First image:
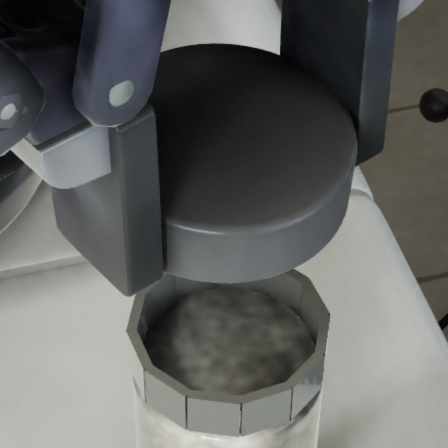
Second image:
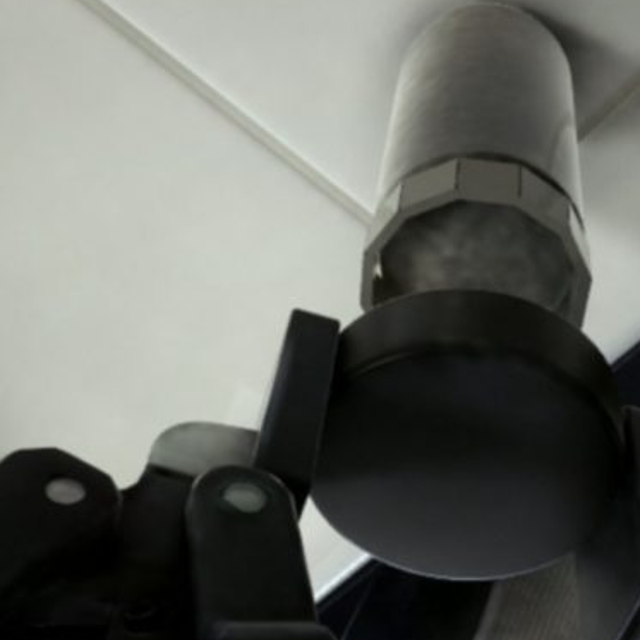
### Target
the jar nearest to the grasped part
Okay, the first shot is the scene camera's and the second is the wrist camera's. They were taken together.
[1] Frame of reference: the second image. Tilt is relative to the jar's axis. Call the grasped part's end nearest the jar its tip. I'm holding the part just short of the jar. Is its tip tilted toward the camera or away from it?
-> Toward the camera.

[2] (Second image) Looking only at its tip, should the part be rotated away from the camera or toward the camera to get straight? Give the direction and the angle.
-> Away from the camera, 4.2°

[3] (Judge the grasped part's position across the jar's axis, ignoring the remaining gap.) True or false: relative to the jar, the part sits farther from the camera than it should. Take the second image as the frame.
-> False

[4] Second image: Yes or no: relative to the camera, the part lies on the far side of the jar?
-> No
